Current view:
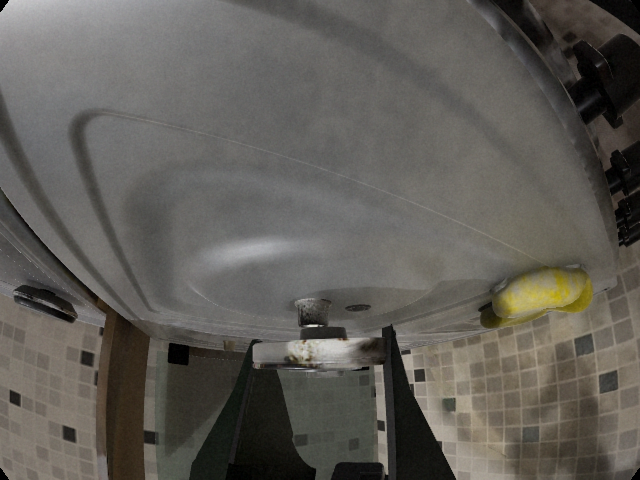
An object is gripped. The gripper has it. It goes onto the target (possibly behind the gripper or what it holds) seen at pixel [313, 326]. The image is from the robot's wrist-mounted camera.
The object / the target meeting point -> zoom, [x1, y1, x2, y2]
[280, 290, 380, 390]
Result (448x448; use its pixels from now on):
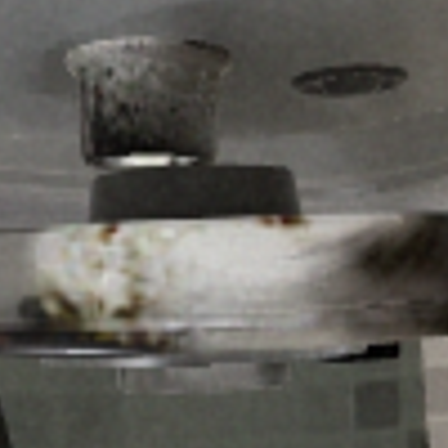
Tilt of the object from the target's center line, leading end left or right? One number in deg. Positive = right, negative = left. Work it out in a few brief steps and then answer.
Leading end at (192, 178)
20 mm back along its center line: (200, 361)
If it were straight, that would be at (196, 361)
The difference has a component of 3.7 px right
At about 9.57 px/mm, that's 3.7 / 9.57 = 0.4 mm
Its back end leans asin(0.4 / 20) = 1° that way, so its leading end points left
Final answer: -1
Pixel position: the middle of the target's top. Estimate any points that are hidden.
(150, 163)
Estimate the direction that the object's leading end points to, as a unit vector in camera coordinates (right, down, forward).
[-0.04, -0.89, 0.45]
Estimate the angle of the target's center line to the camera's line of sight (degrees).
81°
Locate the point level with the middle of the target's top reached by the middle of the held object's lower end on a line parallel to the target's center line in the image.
(192, 158)
